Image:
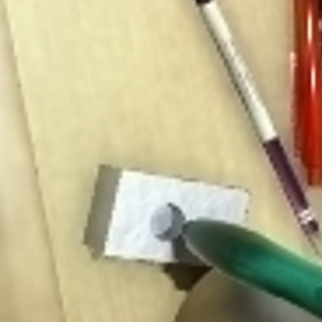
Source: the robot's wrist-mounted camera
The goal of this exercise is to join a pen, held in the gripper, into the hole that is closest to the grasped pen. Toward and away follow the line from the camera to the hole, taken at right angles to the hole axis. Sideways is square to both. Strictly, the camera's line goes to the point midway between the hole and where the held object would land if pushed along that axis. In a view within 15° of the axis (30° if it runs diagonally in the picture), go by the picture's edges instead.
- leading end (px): [190, 229]
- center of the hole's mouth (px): [167, 222]
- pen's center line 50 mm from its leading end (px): [264, 265]
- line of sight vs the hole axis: 21°
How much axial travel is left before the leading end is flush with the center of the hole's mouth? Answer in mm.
Unclear from this far: roughly 5 to 31 mm. A closer look would settle it.
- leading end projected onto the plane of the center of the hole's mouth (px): [168, 221]
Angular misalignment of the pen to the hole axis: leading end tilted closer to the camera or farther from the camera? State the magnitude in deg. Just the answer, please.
closer, 2°
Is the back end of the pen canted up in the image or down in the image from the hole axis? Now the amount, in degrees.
down, 2°
